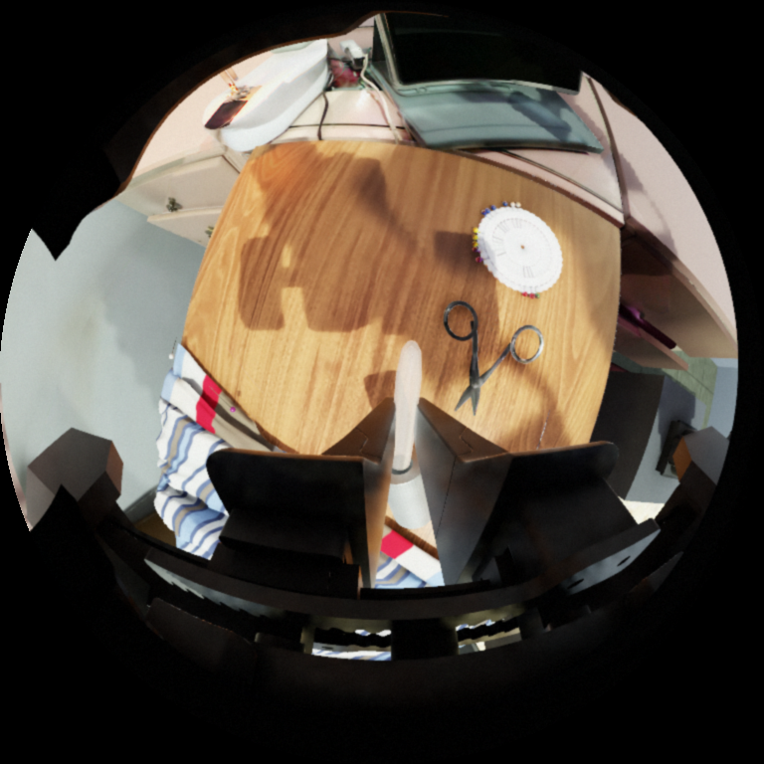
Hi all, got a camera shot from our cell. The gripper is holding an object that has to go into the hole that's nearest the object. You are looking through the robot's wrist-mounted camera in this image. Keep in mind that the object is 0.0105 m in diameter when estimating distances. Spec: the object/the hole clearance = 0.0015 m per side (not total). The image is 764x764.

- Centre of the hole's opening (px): (399, 464)
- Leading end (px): (399, 461)
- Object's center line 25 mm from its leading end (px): (403, 429)
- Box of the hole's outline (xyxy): [386, 454, 413, 474]
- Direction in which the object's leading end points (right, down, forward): [-0.01, 0.77, 0.64]
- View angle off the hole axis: 43.1°
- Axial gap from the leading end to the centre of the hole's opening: 2.2 mm
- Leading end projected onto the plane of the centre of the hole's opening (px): (400, 464)
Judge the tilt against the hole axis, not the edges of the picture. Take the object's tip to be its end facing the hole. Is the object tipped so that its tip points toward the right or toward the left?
Its tip points toward the left.
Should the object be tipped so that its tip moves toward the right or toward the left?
Its tip should move toward the right.
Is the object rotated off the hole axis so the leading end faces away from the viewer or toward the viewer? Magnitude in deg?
12.4° away
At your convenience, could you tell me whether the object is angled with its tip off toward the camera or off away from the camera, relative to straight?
Away
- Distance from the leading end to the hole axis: 0.3 mm
